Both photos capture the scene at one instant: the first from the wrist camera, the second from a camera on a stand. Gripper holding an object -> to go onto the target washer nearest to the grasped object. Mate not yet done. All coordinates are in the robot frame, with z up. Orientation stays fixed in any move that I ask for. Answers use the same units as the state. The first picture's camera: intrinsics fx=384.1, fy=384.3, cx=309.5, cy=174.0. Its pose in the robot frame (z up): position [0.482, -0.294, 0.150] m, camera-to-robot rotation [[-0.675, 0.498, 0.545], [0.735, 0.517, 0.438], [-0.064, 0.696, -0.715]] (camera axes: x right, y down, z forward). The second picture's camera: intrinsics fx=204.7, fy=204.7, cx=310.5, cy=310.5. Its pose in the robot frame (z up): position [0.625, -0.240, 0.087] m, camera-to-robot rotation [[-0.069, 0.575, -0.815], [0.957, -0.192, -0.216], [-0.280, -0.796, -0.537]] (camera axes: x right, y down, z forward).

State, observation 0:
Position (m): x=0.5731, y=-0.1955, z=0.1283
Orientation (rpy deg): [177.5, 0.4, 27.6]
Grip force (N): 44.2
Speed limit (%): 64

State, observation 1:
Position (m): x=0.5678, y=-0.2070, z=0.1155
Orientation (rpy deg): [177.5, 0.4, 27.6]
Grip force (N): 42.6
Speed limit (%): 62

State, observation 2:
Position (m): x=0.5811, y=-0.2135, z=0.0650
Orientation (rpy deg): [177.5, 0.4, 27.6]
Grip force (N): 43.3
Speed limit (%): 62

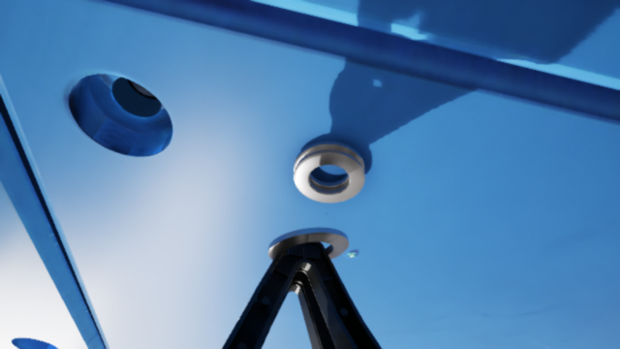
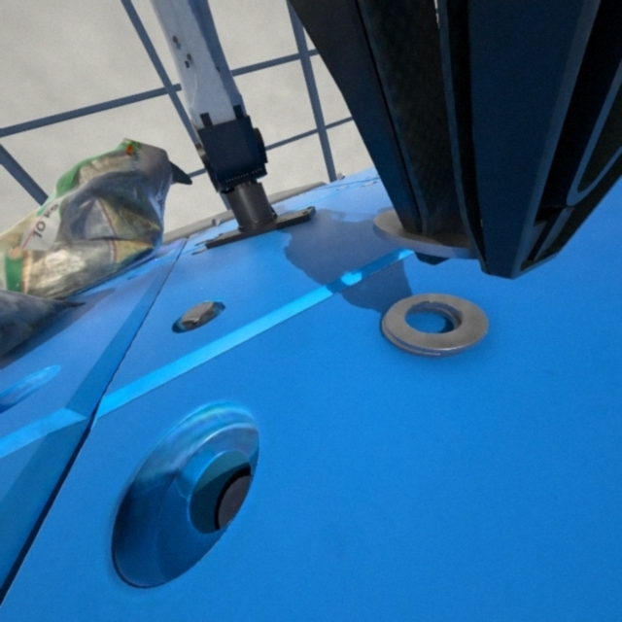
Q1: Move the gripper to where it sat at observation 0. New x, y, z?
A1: x=0.5731, y=-0.1955, z=0.1283

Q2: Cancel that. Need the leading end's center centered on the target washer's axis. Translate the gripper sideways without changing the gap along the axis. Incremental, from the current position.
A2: x=-0.0070, y=0.0027, z=0.0000

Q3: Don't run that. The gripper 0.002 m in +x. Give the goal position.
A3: x=0.5831, y=-0.2135, z=0.0650
